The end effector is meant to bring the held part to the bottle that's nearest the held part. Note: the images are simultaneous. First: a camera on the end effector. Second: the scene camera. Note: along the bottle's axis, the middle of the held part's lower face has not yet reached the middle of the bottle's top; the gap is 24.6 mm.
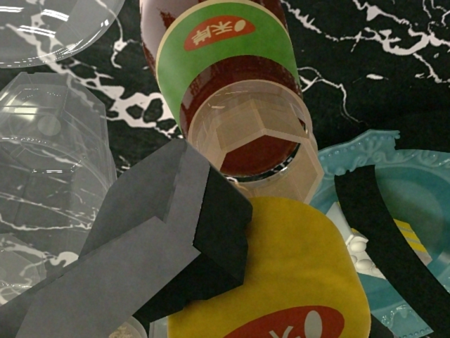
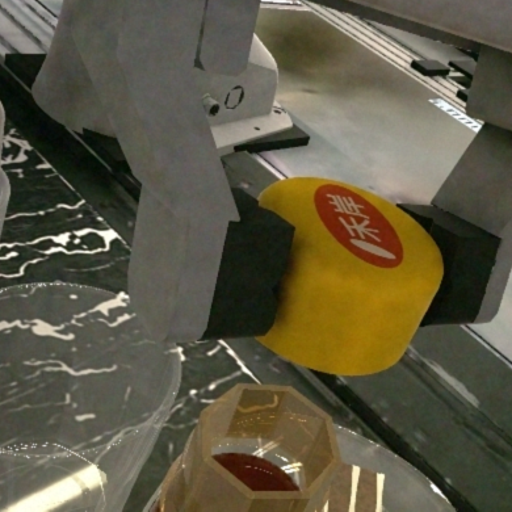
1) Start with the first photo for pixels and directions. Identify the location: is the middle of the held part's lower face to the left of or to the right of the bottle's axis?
left
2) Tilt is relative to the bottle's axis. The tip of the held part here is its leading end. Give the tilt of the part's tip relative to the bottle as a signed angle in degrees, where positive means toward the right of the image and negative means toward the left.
+4°
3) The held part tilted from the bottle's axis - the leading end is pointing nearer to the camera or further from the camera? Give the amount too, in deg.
further, 2 degrees
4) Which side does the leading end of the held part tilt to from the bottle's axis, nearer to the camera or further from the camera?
further
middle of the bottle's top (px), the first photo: (265, 181)
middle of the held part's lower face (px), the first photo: (258, 267)
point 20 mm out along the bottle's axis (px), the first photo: (287, 242)
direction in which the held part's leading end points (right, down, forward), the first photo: [-0.06, -0.53, 0.85]
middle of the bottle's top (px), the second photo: (272, 437)
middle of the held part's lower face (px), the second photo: (319, 308)
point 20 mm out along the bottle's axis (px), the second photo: (306, 355)
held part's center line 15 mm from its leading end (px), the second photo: (352, 233)
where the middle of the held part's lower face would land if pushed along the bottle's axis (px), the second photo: (277, 409)
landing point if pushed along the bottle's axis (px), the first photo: (236, 187)
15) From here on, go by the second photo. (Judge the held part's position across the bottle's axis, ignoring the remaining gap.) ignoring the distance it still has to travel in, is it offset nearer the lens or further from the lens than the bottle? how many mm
further from the lens, 6.2 mm
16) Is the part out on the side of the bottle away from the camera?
Yes
